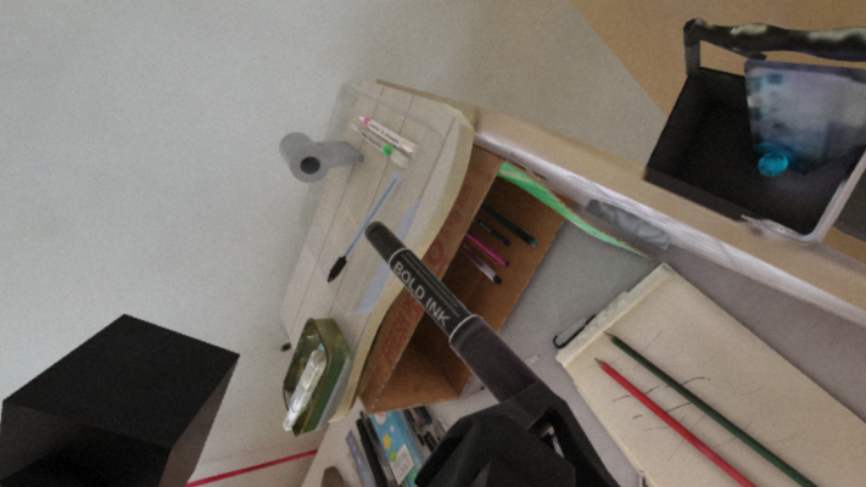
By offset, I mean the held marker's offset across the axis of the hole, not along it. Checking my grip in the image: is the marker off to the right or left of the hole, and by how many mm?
Right, 3.2 mm
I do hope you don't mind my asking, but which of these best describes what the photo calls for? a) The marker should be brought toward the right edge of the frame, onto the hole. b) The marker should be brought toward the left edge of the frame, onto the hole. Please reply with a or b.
b
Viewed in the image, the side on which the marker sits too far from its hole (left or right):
Right
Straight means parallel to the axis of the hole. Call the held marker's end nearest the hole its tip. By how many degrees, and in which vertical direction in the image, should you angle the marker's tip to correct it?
9° down
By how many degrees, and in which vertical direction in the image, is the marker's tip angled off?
9° up
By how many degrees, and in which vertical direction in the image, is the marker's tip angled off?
9° up
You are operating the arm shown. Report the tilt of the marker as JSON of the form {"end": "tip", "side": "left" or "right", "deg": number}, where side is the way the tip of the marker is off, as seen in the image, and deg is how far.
{"end": "tip", "side": "left", "deg": 6}
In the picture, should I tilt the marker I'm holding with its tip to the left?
No
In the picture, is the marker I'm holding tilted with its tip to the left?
Yes
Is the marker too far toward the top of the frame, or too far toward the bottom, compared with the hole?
Too far toward the top
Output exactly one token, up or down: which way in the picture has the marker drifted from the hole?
up
